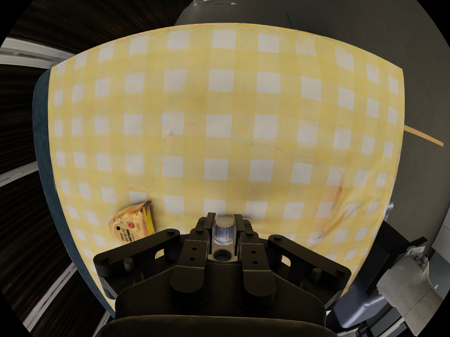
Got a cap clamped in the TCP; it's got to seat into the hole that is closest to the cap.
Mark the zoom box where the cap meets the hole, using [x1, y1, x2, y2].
[170, 190, 270, 290]
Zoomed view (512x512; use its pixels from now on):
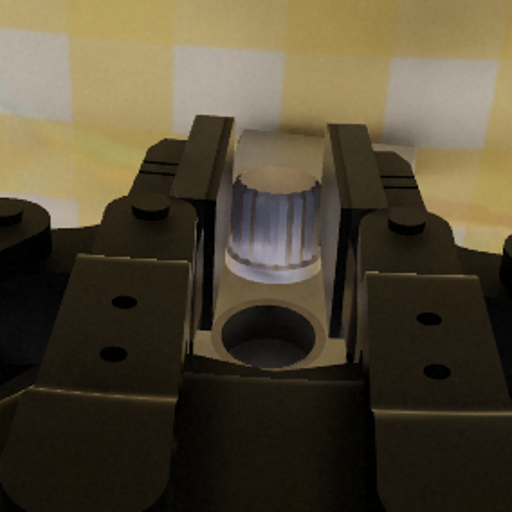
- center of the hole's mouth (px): [268, 335]
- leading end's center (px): [273, 262]
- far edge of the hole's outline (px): [269, 304]
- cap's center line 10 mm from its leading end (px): [276, 212]
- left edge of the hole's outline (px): [221, 333]
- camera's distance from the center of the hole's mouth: 17.9 cm
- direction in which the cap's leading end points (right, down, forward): [-0.05, 1.00, 0.05]
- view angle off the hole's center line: 45.4 degrees
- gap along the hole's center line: 19 mm
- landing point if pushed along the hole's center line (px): [269, 337]
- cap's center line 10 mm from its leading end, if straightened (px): [275, 218]
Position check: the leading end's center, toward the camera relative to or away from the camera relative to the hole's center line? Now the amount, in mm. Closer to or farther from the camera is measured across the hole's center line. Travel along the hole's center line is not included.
0 mm
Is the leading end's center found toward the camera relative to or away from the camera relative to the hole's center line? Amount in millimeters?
0 mm
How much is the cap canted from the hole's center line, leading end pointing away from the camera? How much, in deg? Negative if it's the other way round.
-13.3
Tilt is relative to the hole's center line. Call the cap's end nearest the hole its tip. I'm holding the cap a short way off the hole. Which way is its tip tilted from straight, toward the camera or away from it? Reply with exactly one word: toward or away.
toward
